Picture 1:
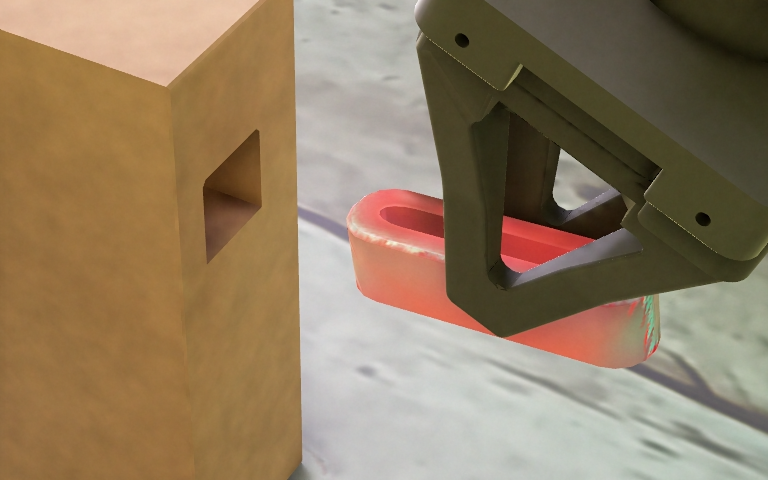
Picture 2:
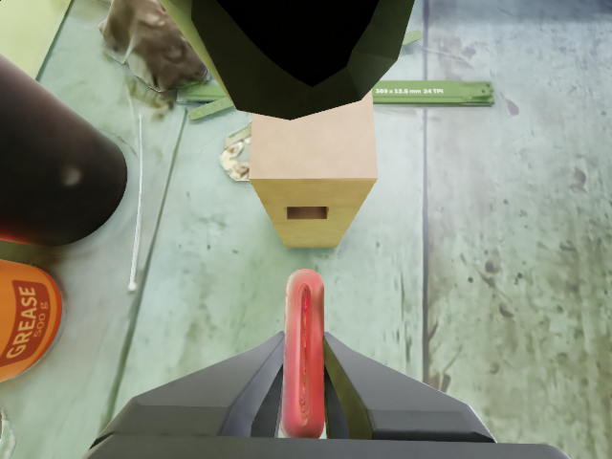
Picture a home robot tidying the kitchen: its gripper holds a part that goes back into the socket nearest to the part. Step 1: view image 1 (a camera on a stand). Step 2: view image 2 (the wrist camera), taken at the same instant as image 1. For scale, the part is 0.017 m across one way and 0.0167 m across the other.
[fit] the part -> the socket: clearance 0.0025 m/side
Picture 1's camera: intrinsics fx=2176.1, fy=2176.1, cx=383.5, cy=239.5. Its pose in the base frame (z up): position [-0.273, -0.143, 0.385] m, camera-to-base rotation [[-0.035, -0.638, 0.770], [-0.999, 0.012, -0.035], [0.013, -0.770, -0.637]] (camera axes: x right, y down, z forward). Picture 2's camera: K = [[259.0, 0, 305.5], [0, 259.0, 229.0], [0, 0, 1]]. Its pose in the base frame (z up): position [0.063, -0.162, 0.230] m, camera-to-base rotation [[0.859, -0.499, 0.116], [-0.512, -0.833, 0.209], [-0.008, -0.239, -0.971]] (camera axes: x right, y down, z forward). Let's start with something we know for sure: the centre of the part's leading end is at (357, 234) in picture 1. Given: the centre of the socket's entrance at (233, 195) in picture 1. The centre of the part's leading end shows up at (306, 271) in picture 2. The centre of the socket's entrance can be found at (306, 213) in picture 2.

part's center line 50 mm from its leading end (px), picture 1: (580, 296)
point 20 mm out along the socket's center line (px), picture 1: (316, 225)
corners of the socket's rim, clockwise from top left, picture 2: (283, 206), (329, 206), (326, 219), (286, 219)
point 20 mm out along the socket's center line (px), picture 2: (306, 252)
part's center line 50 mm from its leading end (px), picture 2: (304, 392)
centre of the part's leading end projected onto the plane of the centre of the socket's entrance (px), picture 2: (306, 212)
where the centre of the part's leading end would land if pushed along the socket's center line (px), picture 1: (232, 189)
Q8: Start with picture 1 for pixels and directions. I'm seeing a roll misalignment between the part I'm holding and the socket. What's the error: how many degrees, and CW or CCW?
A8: 3° CCW
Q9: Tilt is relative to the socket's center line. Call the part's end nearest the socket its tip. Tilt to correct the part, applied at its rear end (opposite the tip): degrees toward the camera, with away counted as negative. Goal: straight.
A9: -5°
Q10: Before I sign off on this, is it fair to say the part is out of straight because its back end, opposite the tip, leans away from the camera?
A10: No
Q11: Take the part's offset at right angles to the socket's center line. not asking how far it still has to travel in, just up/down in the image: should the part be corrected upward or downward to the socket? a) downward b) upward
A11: a
